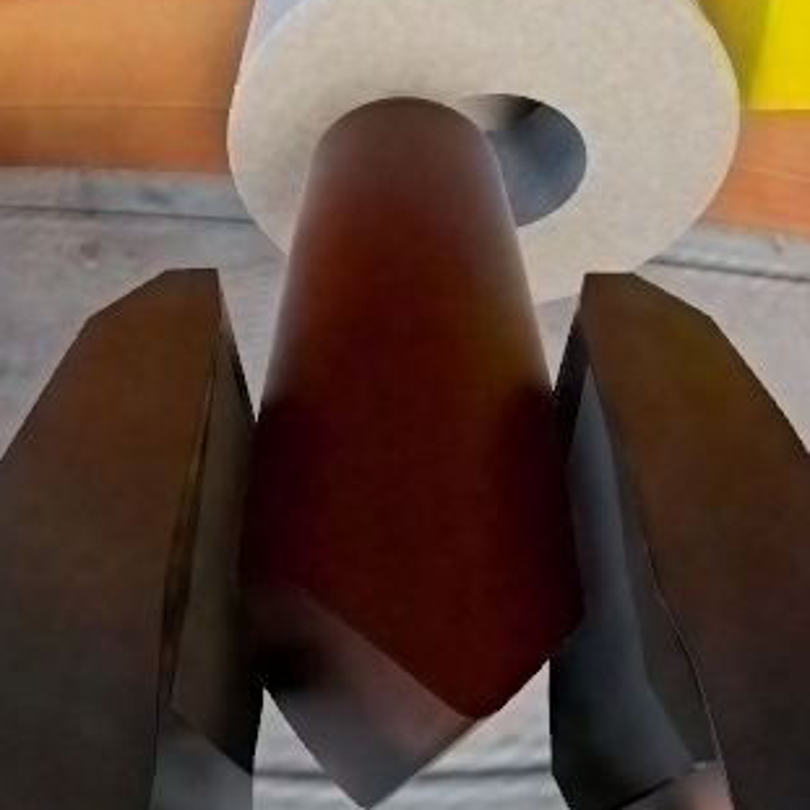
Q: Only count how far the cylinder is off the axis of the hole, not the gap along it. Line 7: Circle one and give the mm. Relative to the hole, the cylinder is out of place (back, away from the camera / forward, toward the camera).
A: Forward, toward the camera, 5.1 mm
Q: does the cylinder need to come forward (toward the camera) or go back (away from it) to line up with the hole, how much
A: back, 5.1 mm
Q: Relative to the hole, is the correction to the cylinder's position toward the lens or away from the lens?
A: Away from the lens
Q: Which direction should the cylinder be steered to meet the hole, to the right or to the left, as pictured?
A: It should be steered to the right.
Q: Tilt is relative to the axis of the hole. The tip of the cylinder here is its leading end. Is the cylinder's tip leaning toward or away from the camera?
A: It's leaning away from the camera.
